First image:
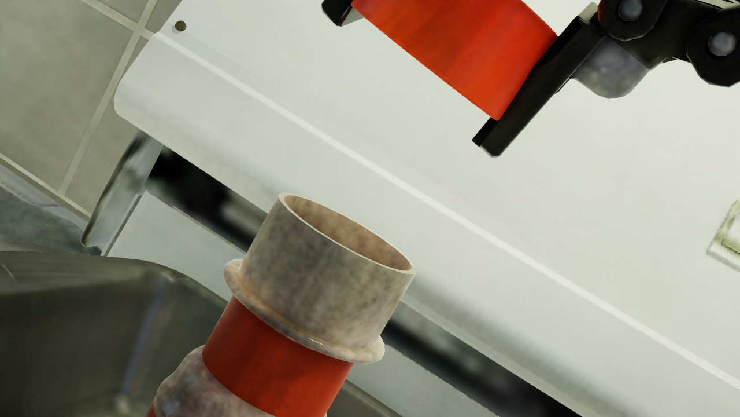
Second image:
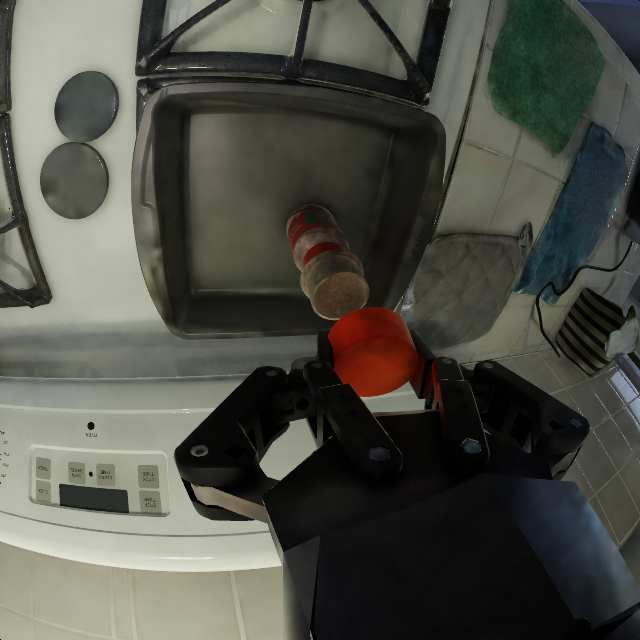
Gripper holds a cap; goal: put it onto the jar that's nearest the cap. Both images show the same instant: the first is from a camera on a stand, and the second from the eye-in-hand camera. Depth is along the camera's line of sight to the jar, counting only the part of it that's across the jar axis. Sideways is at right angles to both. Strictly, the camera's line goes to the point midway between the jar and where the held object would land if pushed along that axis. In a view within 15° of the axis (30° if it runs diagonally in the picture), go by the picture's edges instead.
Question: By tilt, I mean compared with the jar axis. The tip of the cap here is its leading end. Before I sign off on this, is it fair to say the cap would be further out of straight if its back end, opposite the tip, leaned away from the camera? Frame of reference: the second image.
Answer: No
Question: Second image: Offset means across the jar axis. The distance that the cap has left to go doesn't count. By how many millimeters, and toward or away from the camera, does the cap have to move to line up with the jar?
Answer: 3.7 mm away from the camera.
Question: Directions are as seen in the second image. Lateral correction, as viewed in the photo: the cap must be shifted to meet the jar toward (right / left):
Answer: Left
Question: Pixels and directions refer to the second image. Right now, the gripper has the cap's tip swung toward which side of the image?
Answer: Right
